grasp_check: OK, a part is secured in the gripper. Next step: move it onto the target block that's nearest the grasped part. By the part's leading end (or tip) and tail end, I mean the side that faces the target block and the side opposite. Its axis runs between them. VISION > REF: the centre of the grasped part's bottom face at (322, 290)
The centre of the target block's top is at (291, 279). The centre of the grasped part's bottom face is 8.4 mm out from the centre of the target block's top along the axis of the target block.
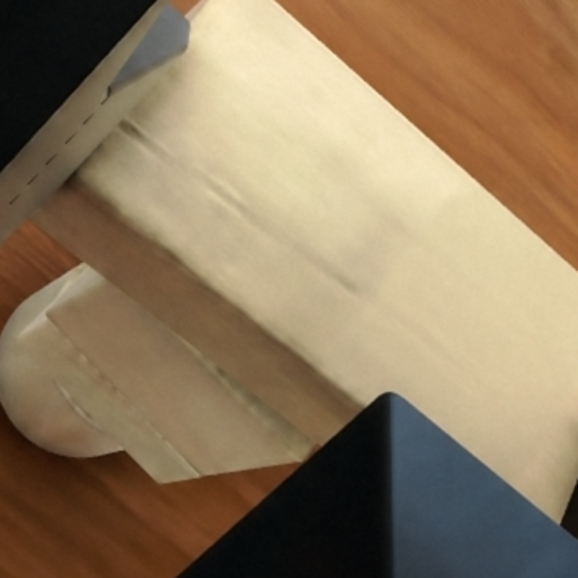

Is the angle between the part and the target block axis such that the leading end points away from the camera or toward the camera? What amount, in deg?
toward, 1°
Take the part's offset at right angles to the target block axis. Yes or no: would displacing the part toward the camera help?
No
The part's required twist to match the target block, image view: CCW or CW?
CW
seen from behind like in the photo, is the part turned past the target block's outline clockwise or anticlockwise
anticlockwise
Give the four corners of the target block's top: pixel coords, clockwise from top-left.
(279, 105), (441, 284), (305, 466), (116, 273)
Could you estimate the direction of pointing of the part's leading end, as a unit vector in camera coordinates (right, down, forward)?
[-0.53, 0.28, 0.80]
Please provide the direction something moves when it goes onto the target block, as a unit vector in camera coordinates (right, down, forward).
[-0.53, 0.27, 0.81]
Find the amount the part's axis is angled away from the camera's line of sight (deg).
33°
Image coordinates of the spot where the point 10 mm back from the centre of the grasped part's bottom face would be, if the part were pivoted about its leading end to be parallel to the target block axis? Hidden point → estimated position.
(370, 272)
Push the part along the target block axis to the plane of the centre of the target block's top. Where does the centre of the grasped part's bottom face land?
(286, 304)
